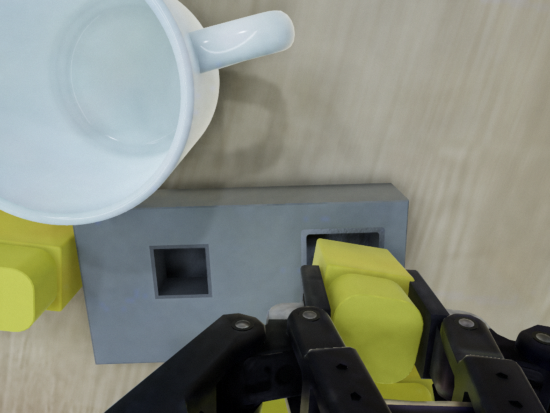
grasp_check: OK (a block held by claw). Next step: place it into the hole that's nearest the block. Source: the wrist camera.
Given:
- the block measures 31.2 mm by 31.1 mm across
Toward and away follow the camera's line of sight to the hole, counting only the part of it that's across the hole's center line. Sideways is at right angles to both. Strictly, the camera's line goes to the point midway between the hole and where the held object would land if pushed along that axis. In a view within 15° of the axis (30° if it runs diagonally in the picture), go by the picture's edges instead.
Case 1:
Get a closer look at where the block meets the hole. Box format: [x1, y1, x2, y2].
[230, 170, 450, 390]
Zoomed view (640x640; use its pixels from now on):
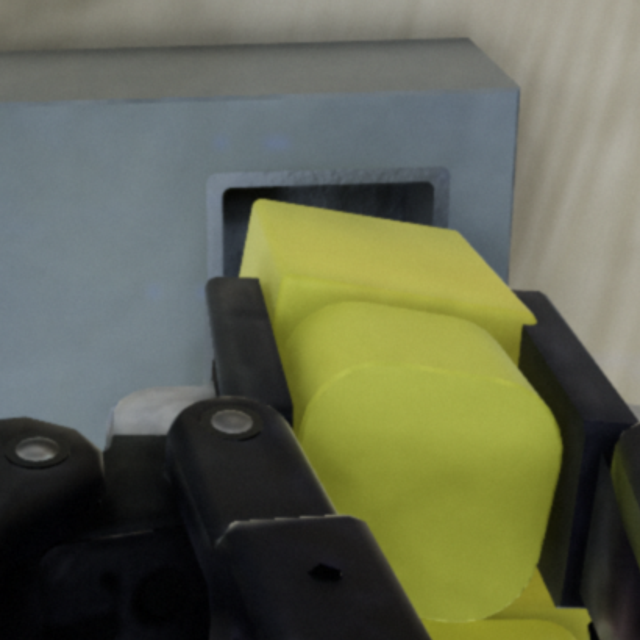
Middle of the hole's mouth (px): x=326, y=282
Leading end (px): x=337, y=315
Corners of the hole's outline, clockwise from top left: x=222, y=187, x=434, y=181, x=426, y=373, x=223, y=379
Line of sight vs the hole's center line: 26°
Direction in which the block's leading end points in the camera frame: [0.00, -0.17, 0.99]
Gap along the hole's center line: 10 mm
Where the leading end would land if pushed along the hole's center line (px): x=327, y=286
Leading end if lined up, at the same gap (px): x=337, y=311
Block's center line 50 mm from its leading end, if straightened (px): x=410, y=512
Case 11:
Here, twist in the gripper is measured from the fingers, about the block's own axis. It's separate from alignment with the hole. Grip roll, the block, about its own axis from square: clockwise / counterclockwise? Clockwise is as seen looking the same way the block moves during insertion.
Clockwise
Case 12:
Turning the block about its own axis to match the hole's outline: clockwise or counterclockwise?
Counterclockwise
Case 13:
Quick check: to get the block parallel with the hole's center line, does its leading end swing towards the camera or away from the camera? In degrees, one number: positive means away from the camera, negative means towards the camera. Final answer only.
-7
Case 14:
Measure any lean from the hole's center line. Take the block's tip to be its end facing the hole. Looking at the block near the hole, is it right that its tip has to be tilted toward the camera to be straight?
Yes
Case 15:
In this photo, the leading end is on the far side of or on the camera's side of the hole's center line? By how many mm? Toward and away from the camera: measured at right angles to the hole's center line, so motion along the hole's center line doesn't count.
Far side, 1 mm
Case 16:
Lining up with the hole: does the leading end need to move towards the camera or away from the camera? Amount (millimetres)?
Towards, 1 mm
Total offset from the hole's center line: 1 mm
